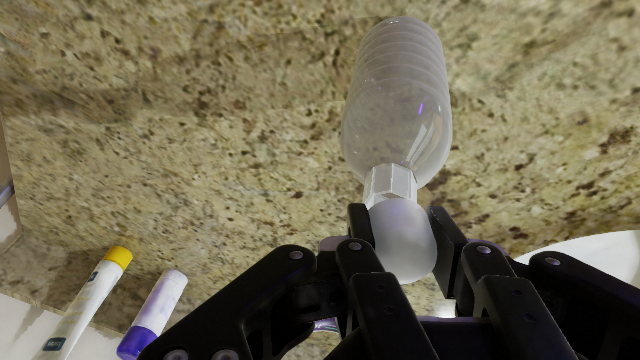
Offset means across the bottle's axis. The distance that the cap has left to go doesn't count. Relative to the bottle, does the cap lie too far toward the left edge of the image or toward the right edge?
It lies too far toward the right edge.

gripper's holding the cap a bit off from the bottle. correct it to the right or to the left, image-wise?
to the left

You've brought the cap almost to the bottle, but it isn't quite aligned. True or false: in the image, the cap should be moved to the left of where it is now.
True

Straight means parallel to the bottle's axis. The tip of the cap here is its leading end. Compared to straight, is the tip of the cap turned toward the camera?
No

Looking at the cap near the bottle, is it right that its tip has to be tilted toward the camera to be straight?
Yes

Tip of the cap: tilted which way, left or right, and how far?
10° to the left

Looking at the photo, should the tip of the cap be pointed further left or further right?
It should be pointed further right.

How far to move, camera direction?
4.0 mm toward the camera.

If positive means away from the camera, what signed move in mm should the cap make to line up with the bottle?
-4.0 mm
